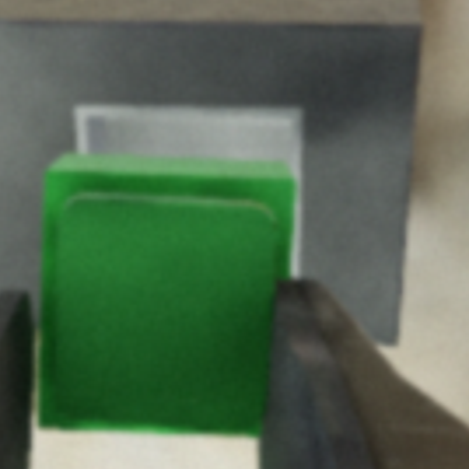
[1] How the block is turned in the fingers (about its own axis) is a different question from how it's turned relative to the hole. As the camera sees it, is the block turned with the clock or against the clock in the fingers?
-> with
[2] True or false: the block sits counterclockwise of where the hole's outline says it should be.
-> False.
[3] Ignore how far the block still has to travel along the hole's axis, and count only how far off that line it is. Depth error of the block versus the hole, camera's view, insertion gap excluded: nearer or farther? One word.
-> nearer
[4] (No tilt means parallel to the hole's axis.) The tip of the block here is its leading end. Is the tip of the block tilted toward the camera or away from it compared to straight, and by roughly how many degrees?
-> Away from the camera, 21°
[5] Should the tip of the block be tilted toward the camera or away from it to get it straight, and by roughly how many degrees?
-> Toward the camera, 21°
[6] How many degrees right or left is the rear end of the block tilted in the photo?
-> 2° right.
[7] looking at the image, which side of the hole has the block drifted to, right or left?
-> left
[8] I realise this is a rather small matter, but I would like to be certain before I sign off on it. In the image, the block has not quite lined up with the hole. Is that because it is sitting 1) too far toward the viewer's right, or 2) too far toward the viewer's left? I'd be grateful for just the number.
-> 2
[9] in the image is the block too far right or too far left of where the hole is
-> too far left
